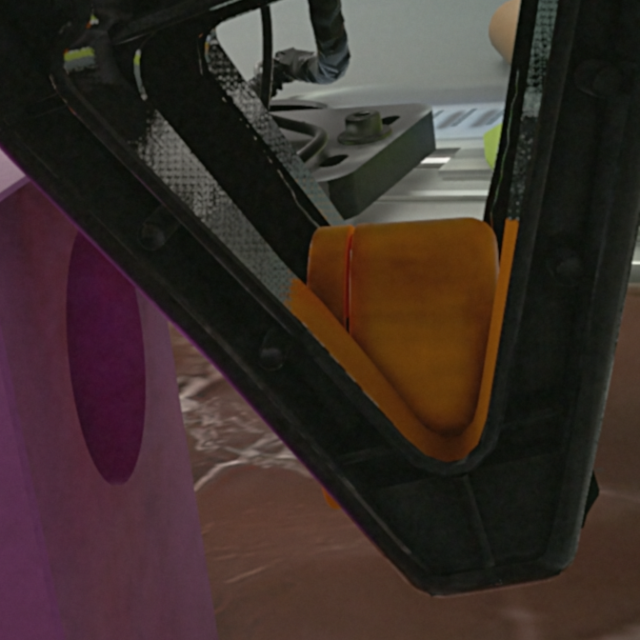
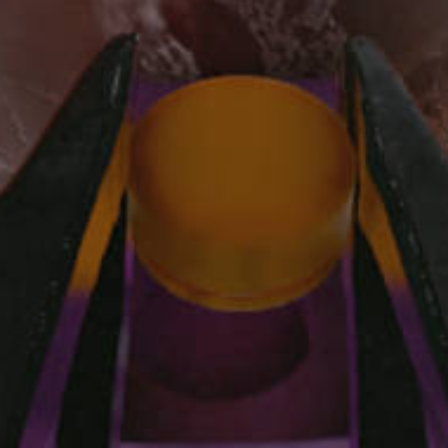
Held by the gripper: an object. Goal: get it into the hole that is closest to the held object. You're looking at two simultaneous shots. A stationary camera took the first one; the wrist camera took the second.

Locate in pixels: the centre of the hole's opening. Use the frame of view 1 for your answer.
(109, 350)
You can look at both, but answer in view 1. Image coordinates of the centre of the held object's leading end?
(325, 368)
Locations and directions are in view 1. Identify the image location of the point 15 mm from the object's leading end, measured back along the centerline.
(471, 360)
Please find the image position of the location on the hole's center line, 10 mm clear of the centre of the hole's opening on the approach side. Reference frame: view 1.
(193, 342)
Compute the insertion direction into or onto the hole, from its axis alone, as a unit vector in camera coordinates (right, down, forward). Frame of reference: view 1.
[-0.94, 0.07, 0.34]
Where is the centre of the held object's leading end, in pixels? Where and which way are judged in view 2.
(239, 223)
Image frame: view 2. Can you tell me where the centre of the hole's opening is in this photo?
(217, 317)
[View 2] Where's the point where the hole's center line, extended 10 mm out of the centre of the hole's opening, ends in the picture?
(216, 290)
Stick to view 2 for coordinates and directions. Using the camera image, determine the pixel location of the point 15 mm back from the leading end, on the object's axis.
(241, 158)
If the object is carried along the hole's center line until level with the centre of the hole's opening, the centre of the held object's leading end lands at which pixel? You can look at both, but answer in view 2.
(237, 300)
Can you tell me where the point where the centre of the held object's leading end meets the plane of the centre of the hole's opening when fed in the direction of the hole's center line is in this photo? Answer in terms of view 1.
(107, 386)
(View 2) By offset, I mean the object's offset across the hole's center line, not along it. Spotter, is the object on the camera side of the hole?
No
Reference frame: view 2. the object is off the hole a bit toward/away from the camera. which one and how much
away, 3.3 mm
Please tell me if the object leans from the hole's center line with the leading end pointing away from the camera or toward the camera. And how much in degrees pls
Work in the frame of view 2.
toward, 1°
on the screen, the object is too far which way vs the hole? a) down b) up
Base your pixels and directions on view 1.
a
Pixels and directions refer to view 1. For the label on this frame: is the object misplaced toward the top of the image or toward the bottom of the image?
Bottom
